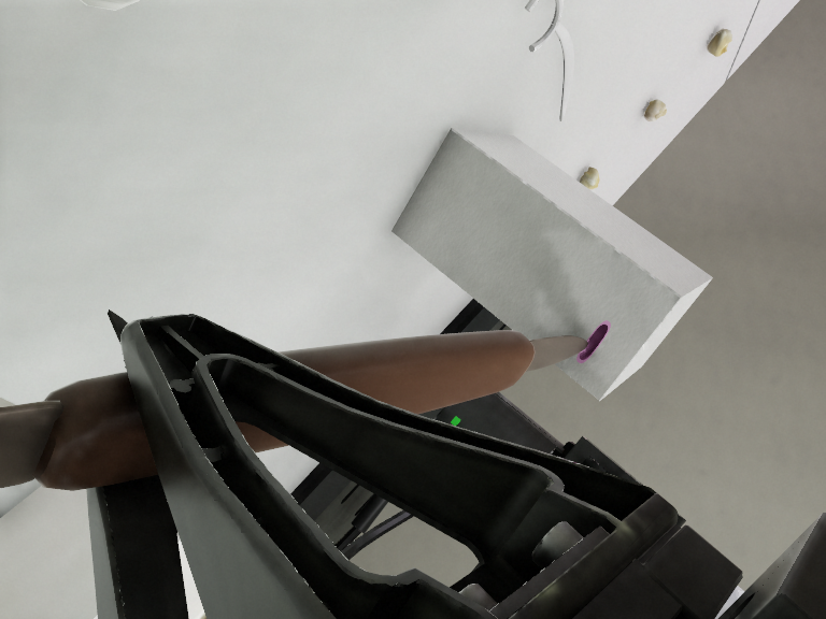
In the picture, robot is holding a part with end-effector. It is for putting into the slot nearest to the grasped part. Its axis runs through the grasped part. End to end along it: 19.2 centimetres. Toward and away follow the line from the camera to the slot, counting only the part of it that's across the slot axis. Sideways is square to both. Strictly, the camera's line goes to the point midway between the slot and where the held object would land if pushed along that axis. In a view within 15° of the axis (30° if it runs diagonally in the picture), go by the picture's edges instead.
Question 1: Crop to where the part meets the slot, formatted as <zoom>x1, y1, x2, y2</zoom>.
<zoom>530, 300, 640, 410</zoom>
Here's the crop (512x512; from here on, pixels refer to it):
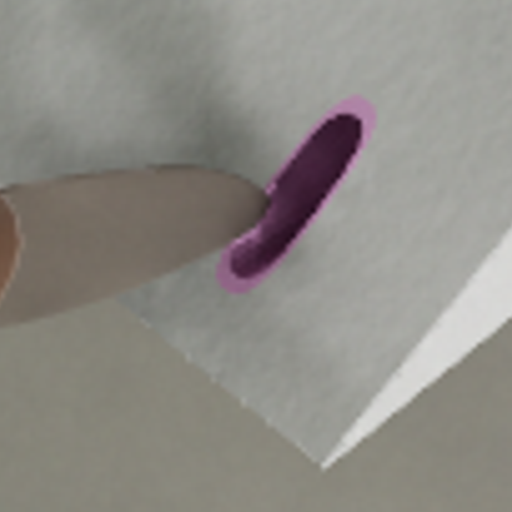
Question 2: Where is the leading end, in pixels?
(259, 214)
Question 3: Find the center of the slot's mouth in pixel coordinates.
(295, 196)
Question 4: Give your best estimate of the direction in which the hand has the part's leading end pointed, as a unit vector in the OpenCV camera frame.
[0.60, -0.04, 0.80]
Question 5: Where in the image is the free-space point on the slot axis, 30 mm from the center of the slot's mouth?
(141, 286)
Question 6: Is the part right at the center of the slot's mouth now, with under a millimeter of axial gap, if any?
yes
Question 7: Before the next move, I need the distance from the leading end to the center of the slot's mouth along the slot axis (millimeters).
0.1 mm
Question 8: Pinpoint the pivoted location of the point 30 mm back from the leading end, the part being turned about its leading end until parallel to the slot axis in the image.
(103, 305)
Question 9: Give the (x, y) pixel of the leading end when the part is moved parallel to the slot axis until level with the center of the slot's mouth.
(260, 214)
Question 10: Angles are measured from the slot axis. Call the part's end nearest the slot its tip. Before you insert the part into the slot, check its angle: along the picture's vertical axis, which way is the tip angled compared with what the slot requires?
Down
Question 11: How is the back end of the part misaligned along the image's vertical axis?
Tilted up
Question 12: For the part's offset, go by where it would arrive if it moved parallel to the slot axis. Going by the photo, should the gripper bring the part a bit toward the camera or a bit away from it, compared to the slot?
A bit toward the camera, 2.7 mm.
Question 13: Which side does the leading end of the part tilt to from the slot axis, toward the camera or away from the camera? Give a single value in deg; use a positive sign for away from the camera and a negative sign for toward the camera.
-3.5
